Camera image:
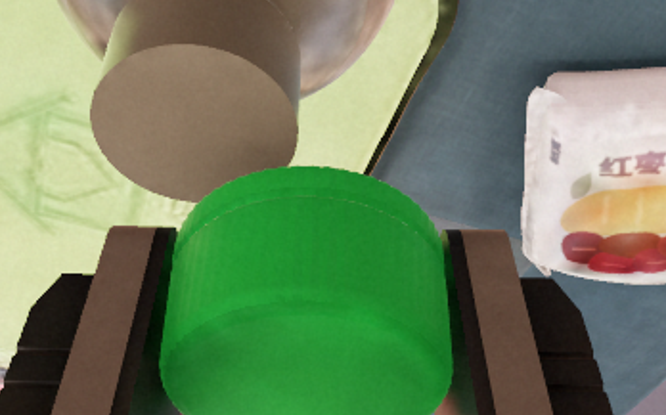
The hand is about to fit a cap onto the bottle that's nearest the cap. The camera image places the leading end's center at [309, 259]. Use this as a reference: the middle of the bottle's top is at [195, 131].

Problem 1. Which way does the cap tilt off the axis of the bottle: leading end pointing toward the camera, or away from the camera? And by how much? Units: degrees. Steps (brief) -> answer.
If it were straight, the cap would be seen about 49° from end-on
It's seen about 49° from end-on
Its back end leans 49 - 49 = 0°
So: 0 deg
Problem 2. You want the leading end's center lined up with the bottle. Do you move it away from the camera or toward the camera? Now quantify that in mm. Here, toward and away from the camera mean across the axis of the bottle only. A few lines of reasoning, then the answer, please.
Leading end at [309, 259], bottle at [195, 131]
Gap along the axis ≈ 16.9 mm
Pushed straight on, it lands at [311, 159]
Its miss has a component of 17.2 px away from the camera
Scale that way ≈ 5.93 px/mm
Offset = 17.2 / 5.93 = 2.9 mm
So: toward, 2.9 mm
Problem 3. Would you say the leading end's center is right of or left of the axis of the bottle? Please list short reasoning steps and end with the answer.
Leading end at [309, 259], bottle at [195, 131]
Gap along the axis ≈ 16.9 mm
Pushed straight on, it lands at [311, 159]
Its miss has a component of 118.5 px right
Scale that way ≈ 7.96 px/mm
Offset = 118.5 / 7.96 = 14.9 mm
So: right
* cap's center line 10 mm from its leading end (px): [307, 330]
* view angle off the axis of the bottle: 41 deg
